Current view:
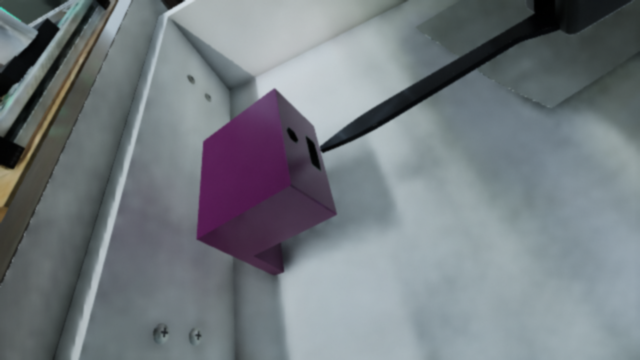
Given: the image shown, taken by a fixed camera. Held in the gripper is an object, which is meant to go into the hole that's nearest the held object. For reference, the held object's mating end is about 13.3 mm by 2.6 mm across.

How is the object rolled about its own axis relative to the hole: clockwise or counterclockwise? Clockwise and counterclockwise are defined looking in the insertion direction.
clockwise

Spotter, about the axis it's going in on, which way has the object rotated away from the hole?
Clockwise

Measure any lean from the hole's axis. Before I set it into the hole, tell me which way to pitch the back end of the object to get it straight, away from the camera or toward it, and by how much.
Away from the camera by 2°

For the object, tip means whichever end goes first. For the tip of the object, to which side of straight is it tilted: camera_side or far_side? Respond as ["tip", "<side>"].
["tip", "far_side"]

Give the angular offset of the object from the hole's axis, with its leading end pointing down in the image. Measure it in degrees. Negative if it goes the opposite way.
0
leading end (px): [321, 149]
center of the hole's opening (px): [313, 153]
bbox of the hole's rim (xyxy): [305, 136, 320, 169]
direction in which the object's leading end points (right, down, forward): [-0.81, 0.45, 0.38]
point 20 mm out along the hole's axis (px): [347, 132]
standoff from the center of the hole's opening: 0.43 cm
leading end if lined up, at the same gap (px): [320, 148]
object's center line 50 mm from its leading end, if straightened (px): [416, 92]
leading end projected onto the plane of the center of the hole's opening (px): [314, 154]
